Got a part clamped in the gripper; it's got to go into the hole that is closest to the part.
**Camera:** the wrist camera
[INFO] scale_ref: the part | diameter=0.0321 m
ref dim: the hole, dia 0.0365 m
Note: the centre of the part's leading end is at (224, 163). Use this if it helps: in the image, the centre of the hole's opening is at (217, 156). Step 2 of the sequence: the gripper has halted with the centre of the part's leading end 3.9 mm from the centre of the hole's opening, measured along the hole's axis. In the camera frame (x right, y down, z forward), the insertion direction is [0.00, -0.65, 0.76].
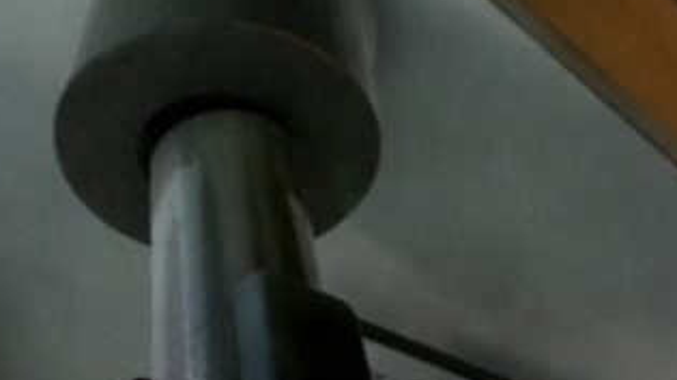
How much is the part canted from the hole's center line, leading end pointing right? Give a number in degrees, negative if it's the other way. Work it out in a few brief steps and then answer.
Leading end at (224, 163)
30 mm back along its center line: (236, 271)
If it were straight, that would be at (216, 270)
The difference has a component of 19.5 px right
At about 5.16 px/mm, that's 19.5 / 5.16 = 3.8 mm
Its rear end leans asin(3.8 / 30) = 7° that way, so its leading end points left
=> -7

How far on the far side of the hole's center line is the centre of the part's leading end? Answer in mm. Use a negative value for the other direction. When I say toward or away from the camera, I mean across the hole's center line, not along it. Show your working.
Leading end at (224, 163), hole at (217, 156)
Gap along the axis ≈ 3.9 mm
Pushed straight in, it lands at (225, 151)
Its miss has a component of 5.7 px closer to the camera
Scale that way ≈ 3.24 px/mm
Offset = 5.7 / 3.24 = 1.8 mm
=> -1.8

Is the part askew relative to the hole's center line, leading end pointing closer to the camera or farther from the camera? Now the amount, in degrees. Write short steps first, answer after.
If it were straight, the part would be seen about 44° from end-on
It's seen about 44° from end-on
Its rear end leans 44 - 44 = 0°
=> 0°

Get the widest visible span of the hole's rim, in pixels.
162 px

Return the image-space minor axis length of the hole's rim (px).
117 px

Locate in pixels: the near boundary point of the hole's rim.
(222, 94)

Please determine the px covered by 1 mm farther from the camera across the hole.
3.2

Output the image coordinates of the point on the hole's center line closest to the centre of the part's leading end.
(216, 168)

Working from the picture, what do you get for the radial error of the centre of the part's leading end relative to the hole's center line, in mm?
2.4 mm
